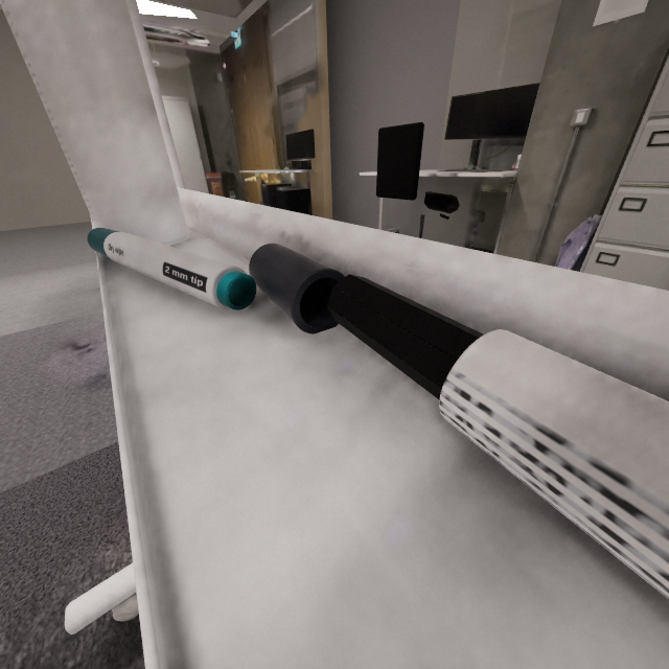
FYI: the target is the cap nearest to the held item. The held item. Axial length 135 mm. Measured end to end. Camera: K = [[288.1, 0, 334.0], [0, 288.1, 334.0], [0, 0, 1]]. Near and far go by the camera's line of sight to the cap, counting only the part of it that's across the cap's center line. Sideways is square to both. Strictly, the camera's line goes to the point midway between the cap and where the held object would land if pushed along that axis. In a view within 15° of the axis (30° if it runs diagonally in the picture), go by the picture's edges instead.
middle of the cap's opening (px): (322, 302)
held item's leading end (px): (349, 299)
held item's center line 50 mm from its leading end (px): (548, 421)
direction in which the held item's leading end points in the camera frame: [-0.51, -0.43, 0.74]
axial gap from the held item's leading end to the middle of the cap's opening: 8.4 mm
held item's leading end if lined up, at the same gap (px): (338, 313)
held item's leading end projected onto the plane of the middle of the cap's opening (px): (333, 289)
